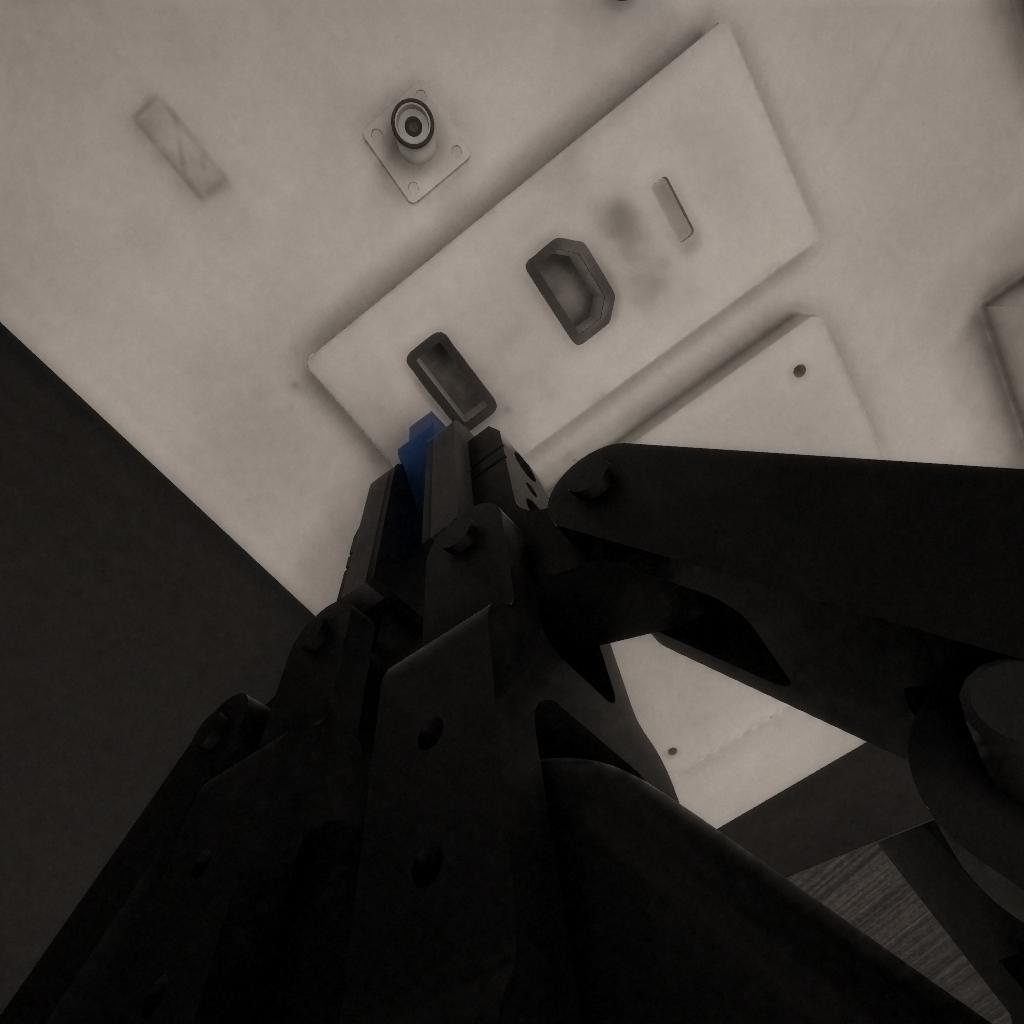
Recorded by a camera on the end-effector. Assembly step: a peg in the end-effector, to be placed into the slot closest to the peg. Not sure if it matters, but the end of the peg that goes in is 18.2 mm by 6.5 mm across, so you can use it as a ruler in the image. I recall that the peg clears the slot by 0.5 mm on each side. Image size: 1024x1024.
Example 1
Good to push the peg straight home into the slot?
No. Swing the peg's rear end 2.1° left and 14.9° toward the top of the picture, pivoting on its leading end. Move the peg 0.19 cm right and 1.21 cm toward the top of the picture. Then push it straight in.
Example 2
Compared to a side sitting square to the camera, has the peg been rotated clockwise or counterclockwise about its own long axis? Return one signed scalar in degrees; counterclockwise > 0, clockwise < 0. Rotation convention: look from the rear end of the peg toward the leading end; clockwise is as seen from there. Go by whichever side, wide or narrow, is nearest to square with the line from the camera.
35.5
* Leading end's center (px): (446, 446)
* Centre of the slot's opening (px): (452, 383)
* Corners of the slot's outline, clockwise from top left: (415, 360), (439, 341), (488, 406), (464, 423)
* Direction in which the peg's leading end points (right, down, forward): [-0.14, -0.59, 0.79]
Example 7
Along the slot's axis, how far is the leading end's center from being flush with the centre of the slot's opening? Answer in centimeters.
Unclear when looking along the axis: roughly 0.70 to 2.20 cm. A side view would settle it.
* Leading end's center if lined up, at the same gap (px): (452, 393)
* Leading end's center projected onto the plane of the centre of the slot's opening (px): (446, 432)
